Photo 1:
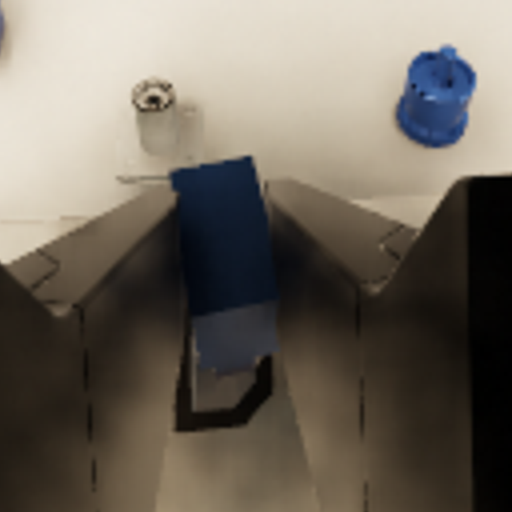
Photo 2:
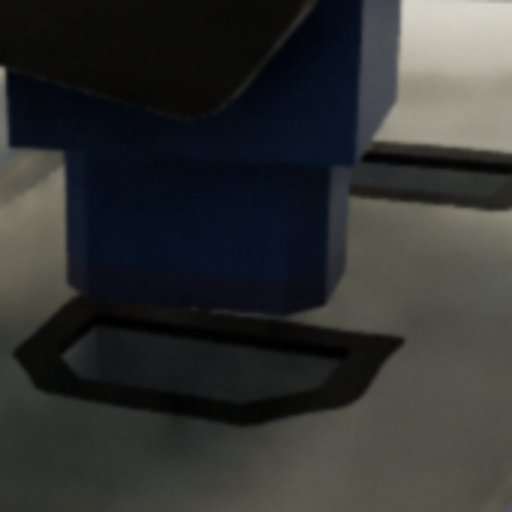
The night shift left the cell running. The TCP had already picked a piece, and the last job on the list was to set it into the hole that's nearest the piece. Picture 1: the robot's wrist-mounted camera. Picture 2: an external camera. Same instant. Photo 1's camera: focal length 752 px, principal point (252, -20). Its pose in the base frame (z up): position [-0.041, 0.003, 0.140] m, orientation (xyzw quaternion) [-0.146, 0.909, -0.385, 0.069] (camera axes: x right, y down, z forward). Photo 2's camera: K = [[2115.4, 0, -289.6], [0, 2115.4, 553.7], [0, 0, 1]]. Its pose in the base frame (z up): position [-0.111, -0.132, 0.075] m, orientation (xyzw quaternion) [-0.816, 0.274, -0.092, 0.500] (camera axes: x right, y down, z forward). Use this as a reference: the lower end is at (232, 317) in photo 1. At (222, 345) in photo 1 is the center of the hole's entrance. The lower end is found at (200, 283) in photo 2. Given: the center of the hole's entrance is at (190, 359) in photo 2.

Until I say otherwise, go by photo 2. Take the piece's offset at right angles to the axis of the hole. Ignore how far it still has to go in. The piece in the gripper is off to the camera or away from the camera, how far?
To the camera, 2.4 mm.

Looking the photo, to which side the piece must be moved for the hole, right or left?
Left

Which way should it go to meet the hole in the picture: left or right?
Left

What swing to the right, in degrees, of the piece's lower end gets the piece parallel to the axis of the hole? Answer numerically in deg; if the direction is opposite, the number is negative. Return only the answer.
1
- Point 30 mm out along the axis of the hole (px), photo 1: (212, 257)
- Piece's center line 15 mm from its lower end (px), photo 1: (227, 272)
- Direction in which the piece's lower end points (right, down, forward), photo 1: [0.02, 0.73, 0.68]
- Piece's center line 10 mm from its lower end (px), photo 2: (202, 131)
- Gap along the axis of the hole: 6.4 mm
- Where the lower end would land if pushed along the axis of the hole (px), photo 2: (202, 374)
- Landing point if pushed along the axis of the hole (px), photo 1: (233, 333)

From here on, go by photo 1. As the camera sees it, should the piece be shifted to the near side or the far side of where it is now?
the near side

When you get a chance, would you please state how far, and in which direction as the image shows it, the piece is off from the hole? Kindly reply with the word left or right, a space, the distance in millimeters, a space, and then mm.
right 2.0 mm

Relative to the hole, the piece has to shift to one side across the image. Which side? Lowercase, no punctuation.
left
